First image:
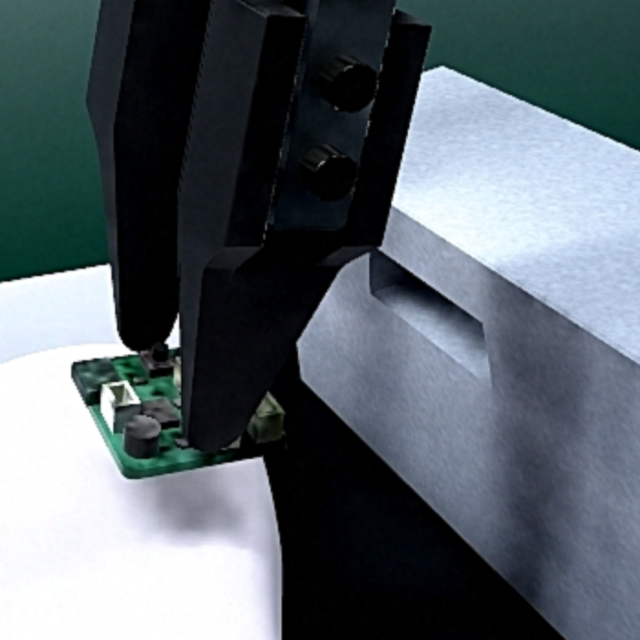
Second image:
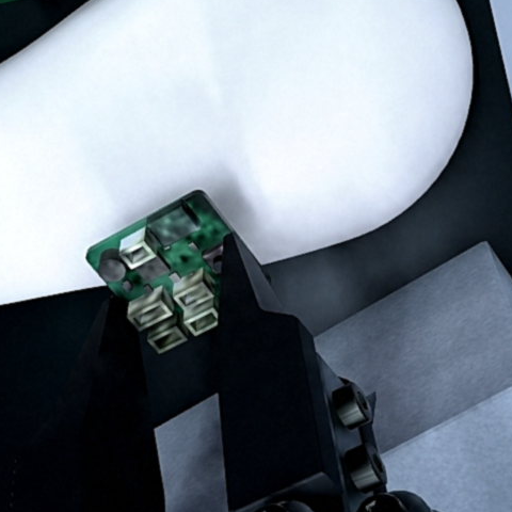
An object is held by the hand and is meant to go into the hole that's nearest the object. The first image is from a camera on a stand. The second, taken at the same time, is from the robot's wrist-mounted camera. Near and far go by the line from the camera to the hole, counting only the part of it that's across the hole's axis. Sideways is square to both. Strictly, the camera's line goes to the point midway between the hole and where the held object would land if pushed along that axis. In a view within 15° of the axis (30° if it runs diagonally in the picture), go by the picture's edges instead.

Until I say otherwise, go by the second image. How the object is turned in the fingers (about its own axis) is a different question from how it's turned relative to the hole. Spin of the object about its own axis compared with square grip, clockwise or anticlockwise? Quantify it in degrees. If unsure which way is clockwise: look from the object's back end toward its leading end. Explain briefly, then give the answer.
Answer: Across its leading end, its midline runs from [158, 349] to [274, 291]
Square in the fingers, that would run from [158, 350] to [274, 290]
So it's rolled about 2° clockwise
So: 2° clockwise

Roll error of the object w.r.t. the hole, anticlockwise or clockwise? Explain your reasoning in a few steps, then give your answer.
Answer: Across its leading end, its midline runs from [158, 349] to [274, 291]
Matched to the hole, that would run from [158, 351] to [274, 289]
So it's rolled about 3° clockwise
So: Clockwise

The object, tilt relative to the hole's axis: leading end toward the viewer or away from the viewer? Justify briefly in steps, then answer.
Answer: If it were straight, the object would be seen about 71° from end-on
It's seen about 58° from end-on
Its back end leans 71 - 58 = 13° toward the viewer, so its leading end points away from the viewer
So: Away
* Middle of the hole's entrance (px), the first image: [424, 309]
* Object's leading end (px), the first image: [252, 380]
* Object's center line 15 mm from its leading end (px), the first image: [151, 396]
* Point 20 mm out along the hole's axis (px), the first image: [306, 356]
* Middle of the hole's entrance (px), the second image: [309, 442]
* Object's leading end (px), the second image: [215, 321]
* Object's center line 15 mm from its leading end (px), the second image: [166, 262]
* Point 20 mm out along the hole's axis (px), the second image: [245, 359]
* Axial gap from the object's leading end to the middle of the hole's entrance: 28.9 mm
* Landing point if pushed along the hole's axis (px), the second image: [308, 442]
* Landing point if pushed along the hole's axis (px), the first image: [425, 311]

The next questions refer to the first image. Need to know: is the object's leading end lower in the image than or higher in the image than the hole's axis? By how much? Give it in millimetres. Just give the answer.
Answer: 0.3 mm lower

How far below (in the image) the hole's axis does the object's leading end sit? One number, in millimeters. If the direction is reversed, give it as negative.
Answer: 0.3
